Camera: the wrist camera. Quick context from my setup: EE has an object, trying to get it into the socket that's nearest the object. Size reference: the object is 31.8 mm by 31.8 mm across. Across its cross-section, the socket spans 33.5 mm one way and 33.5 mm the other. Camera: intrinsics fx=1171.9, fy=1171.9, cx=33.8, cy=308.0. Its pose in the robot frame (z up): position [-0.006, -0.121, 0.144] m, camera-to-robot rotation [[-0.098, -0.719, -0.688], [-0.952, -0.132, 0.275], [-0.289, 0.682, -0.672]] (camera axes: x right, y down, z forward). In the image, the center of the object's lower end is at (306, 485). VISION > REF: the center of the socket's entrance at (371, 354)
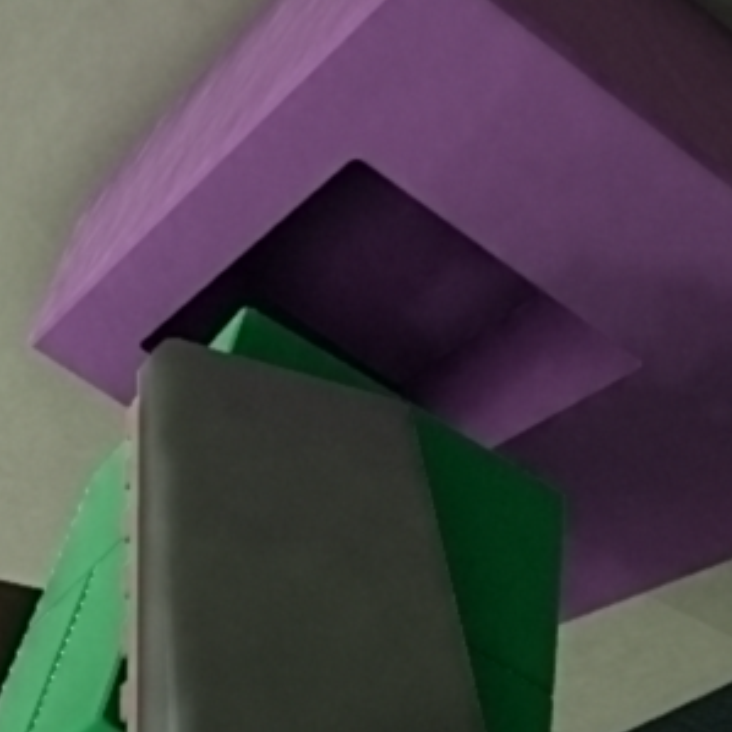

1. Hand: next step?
Swing the object's tail end 4° right, pivoting on its leading end. Twist it 8° clockwise, as seen from its tail end. Move the object 4.1 mm right and 4.9 mm toward the camera. Then slide it straight in.
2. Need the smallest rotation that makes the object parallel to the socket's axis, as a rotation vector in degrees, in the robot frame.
[4, -1, 0]
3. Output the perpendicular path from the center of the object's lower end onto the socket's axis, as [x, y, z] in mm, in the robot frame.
[4.9, -4.2, 0.0]
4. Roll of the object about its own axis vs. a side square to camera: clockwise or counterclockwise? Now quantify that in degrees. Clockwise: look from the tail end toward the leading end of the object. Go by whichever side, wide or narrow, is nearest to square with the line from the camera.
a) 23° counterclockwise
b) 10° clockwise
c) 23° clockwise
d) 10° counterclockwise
c
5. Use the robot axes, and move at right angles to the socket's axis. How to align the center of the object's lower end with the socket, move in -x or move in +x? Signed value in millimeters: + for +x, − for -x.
4.9
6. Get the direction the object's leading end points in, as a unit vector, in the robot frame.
[-0.02, -0.07, -1.00]
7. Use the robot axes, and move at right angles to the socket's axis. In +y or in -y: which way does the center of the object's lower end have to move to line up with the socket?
-y
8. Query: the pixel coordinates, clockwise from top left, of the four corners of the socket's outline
(136, 345), (355, 155), (645, 364), (383, 506)
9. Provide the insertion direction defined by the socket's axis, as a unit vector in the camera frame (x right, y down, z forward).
[0.29, -0.68, 0.67]
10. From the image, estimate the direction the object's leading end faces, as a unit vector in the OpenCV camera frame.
[0.35, -0.66, 0.67]
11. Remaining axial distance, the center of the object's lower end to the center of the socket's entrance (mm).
13.4 mm
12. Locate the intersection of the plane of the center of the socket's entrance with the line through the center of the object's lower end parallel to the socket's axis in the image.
(324, 381)
